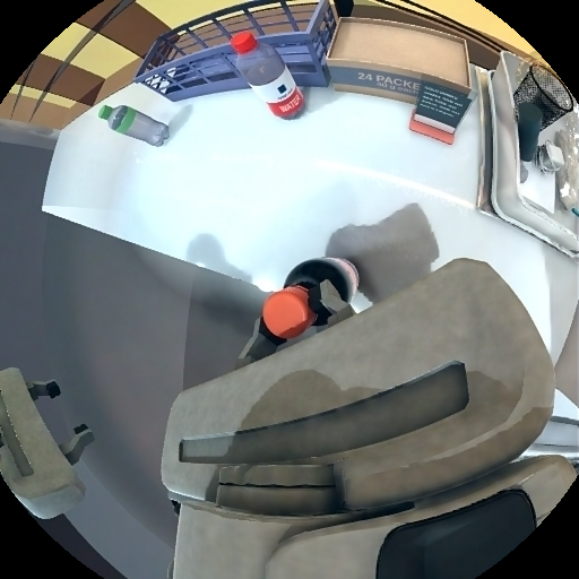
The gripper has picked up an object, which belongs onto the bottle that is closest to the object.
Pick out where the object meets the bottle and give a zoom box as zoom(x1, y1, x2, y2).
zoom(240, 260, 360, 380)
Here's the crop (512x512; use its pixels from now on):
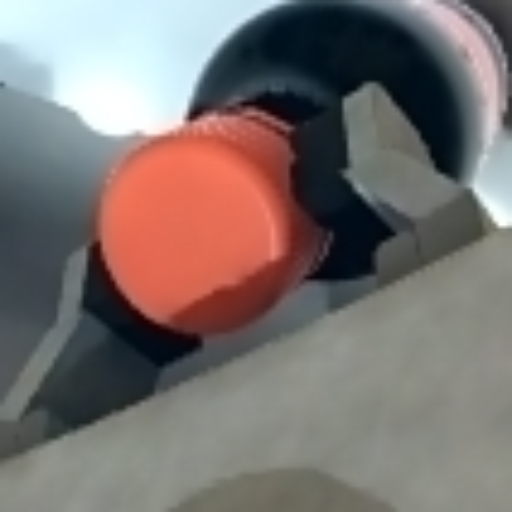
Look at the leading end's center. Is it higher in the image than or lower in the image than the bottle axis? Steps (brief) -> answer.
Leading end at (241, 205), bottle at (252, 183)
Gap along the axis ≈ 2.2 mm
Pushed straight on, it lands at (246, 202)
Its miss has a component of 19.4 px down in the image
Scale that way ≈ 6.24 px/mm
Offset = 19.4 / 6.24 = 3.1 mm
=> lower
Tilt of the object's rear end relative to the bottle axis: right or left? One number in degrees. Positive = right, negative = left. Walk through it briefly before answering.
Leading end at (241, 205)
20 mm back along its center line: (192, 236)
If it were straight, that would be at (198, 234)
The difference has a component of 6.6 px left
At about 6.89 px/mm, that's 6.6 / 6.89 = 1.0 mm
Its rear end leans asin(1.0 / 20) = 3° that way, so its leading end points right
=> -3
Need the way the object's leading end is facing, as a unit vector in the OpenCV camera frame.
[0.37, -0.14, 0.92]
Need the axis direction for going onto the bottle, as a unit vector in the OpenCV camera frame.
[0.32, -0.12, 0.94]
